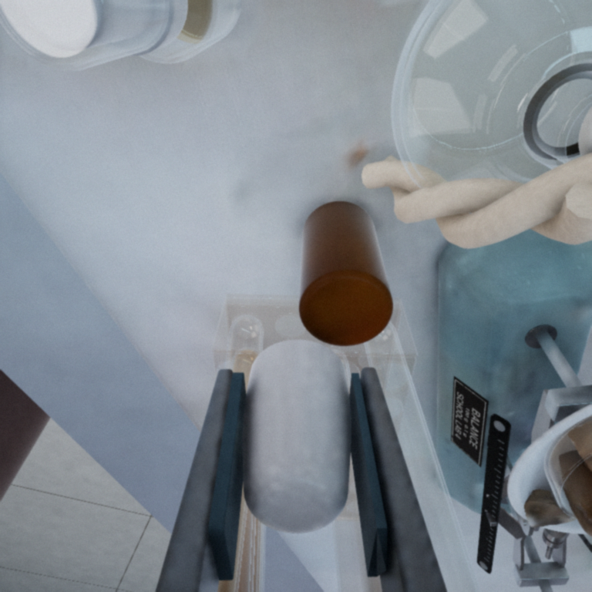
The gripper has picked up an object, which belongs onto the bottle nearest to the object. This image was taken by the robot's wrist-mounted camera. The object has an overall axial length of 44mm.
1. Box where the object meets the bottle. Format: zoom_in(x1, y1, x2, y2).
zoom_in(170, 242, 520, 592)
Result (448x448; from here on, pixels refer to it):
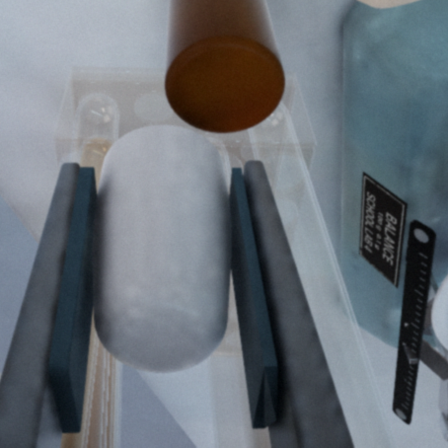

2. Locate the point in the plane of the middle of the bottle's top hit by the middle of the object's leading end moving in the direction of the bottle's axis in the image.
(164, 118)

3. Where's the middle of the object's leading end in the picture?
(163, 172)

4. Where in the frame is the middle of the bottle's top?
(226, 92)

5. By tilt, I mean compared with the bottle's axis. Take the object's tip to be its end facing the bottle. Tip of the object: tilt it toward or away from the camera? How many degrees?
Toward, 4°

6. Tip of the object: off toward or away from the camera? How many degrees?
Away, 4°

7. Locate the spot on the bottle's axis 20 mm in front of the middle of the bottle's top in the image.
(232, 146)

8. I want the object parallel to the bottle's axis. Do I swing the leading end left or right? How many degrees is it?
0°

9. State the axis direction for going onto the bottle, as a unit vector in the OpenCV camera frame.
[0.02, -0.58, 0.82]

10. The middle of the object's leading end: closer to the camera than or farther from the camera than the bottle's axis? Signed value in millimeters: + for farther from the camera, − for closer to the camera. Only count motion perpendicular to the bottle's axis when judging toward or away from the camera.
7.9

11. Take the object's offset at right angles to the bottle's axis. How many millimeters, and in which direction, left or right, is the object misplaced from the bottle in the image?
16.6 mm, left

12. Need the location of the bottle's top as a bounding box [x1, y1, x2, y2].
[169, 44, 283, 135]

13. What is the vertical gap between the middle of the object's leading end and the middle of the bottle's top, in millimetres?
19.9 mm
